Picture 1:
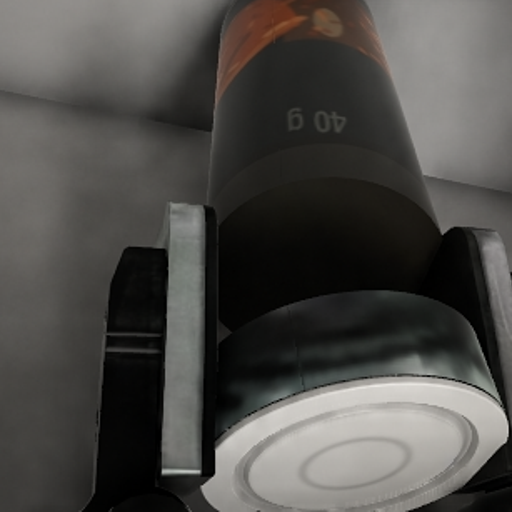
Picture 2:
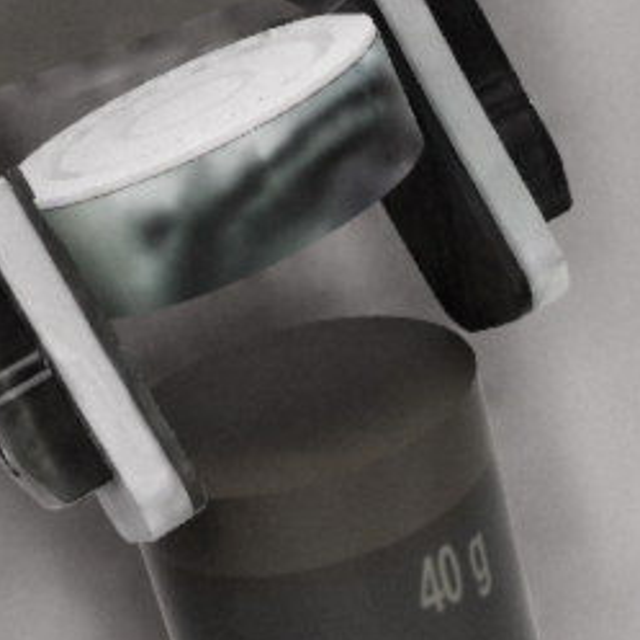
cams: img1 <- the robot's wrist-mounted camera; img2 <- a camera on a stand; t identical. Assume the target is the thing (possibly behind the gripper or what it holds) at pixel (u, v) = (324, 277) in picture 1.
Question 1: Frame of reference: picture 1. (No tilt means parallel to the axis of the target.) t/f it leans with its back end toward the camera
false
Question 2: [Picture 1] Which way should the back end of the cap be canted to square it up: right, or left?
It should be canted left.
